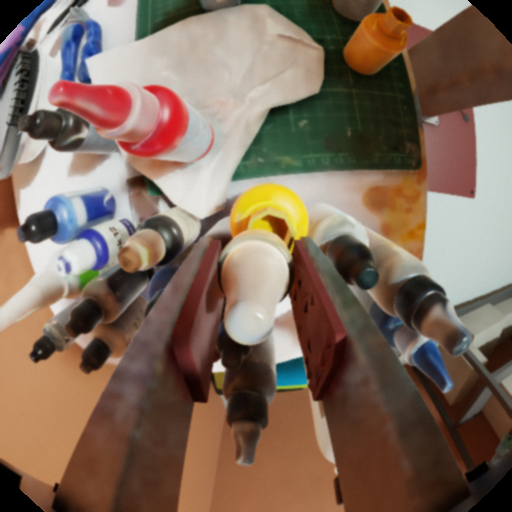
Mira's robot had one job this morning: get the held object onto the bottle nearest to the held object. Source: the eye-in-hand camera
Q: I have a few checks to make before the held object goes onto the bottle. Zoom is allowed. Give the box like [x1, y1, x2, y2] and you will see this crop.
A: [130, 150, 370, 390]
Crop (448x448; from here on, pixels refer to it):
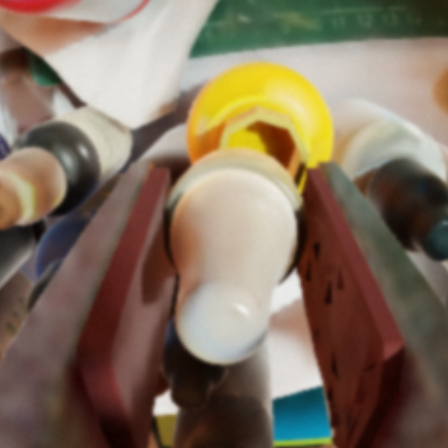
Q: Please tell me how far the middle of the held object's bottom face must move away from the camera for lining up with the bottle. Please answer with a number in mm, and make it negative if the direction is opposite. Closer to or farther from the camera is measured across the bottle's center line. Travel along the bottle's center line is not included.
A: -8
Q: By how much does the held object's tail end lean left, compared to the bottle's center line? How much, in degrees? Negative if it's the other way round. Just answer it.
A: 0
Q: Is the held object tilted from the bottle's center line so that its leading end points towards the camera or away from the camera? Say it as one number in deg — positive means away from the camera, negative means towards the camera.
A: 9
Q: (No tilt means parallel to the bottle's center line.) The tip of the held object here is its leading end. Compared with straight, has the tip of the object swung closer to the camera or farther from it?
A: farther
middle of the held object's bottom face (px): (237, 209)
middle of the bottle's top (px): (261, 159)
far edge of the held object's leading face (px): (235, 268)
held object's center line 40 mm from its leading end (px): (224, 299)
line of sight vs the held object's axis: 12°
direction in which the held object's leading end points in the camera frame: [0.03, -0.18, 0.98]
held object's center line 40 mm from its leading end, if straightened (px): (221, 356)
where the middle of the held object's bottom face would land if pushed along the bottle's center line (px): (237, 200)
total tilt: 9°
